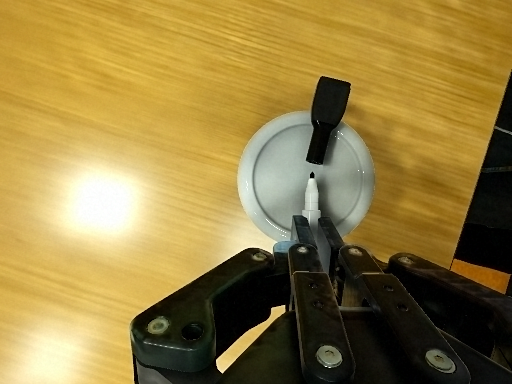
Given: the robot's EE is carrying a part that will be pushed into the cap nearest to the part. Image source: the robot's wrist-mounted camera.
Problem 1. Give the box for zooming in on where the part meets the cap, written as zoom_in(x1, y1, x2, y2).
zoom_in(240, 130, 340, 230)
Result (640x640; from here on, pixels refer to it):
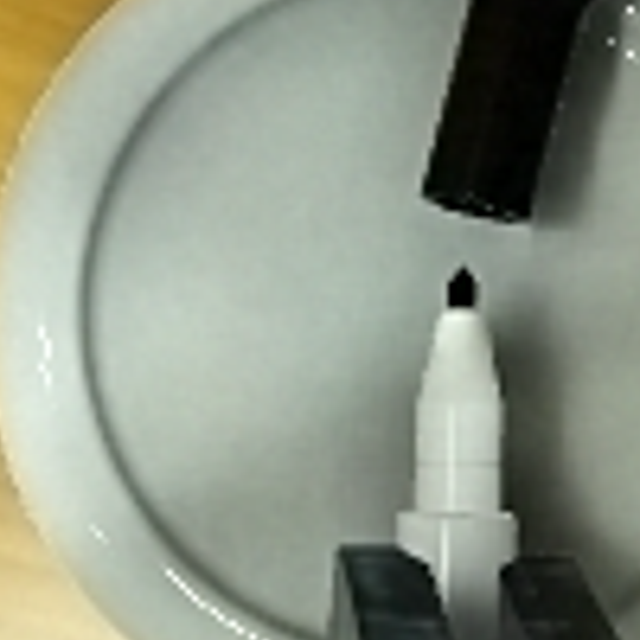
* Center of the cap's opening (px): (474, 210)
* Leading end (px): (463, 264)
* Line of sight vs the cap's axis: 82°
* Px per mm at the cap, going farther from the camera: 1.5
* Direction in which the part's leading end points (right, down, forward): [0.03, -1.00, 0.04]
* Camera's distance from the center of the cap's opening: 17.8 cm
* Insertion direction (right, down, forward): [0.25, -0.97, 0.00]
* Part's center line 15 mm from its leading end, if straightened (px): (419, 435)
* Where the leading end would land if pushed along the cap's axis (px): (478, 203)

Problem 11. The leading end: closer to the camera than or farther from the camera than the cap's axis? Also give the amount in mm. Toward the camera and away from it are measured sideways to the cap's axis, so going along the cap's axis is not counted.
Can't tell exactly from this view: somewhere between 14.0 mm closer and 4.0 mm farther. A closer look or another angle would help.

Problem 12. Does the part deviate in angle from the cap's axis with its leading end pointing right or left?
Left

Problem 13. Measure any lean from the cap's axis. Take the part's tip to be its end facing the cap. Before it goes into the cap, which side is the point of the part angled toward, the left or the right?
It's angled toward the left.
